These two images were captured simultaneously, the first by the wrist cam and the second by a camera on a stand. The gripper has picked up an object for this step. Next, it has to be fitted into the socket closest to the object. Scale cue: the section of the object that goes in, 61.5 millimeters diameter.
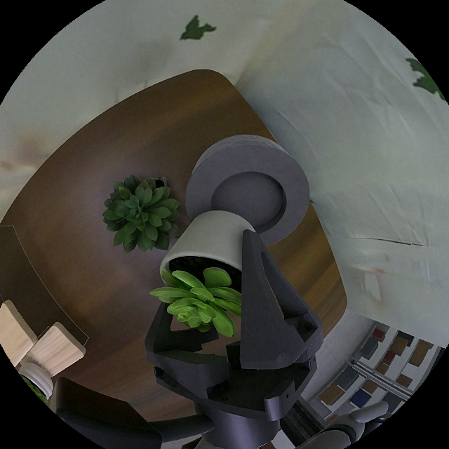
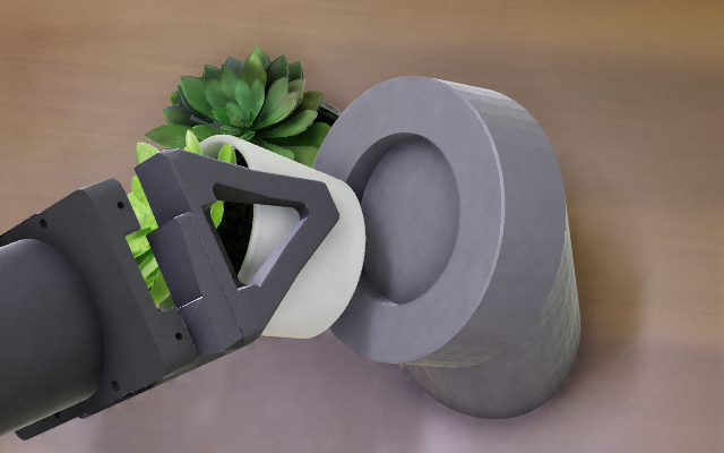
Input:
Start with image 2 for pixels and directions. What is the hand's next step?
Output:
Swing the object's back end 6 deg toward the bottom of the picture and 9 deg nearer to the camera, pivoting on its leading end. Move the object 17.8 mm toward the top of the picture and 29.3 mm nearer to the camera. Then guide it straight in.
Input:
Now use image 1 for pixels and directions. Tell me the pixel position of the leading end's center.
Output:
x=222, y=238
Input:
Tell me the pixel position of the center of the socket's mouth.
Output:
x=249, y=207
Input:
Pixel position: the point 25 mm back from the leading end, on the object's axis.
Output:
x=216, y=260
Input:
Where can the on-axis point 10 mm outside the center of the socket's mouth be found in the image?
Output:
x=250, y=214
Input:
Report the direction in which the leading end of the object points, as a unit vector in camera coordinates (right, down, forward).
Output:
[0.19, -0.61, 0.77]
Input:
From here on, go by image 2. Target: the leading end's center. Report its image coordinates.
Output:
x=320, y=258
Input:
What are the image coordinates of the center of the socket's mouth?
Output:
x=396, y=218
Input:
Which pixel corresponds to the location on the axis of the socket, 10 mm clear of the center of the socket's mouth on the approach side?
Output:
x=376, y=215
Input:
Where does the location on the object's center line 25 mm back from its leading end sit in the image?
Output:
x=263, y=245
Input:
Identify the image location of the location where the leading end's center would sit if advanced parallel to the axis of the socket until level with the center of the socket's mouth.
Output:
x=335, y=260
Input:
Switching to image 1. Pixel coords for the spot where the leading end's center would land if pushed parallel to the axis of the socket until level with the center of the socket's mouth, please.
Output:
x=223, y=232
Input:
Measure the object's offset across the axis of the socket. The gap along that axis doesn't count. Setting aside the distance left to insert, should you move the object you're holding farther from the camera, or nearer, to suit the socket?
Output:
Nearer
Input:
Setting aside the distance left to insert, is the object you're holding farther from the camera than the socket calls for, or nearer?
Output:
Farther
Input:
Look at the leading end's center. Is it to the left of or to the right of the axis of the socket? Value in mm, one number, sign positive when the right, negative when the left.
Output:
-23.2
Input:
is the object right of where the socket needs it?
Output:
no
